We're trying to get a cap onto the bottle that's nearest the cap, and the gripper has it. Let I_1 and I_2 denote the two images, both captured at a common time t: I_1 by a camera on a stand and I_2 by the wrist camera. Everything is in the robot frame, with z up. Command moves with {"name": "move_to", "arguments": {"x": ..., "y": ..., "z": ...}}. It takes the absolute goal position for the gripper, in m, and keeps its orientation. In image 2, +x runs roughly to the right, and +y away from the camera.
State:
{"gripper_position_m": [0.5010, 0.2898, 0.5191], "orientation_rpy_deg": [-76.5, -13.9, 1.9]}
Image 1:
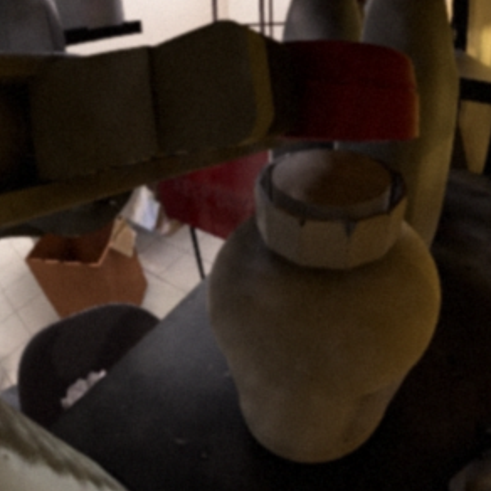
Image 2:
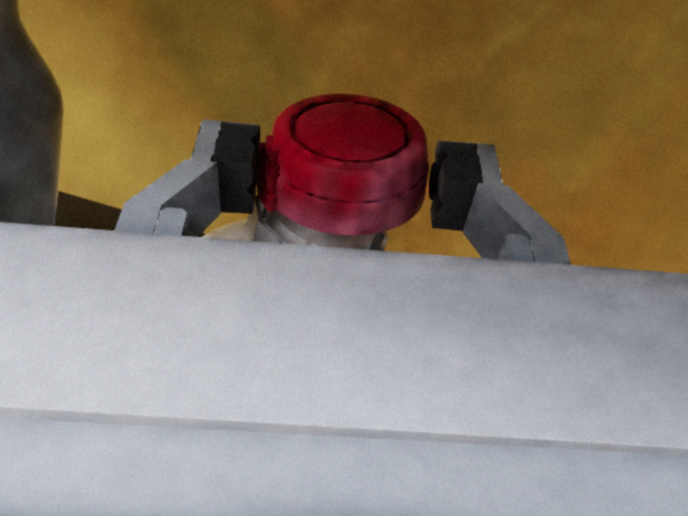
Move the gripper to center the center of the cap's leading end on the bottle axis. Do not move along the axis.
{"name": "move_to", "arguments": {"x": 0.4999, "y": 0.2916, "z": 0.5191}}

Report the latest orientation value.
[-76.5, -13.9, 1.9]
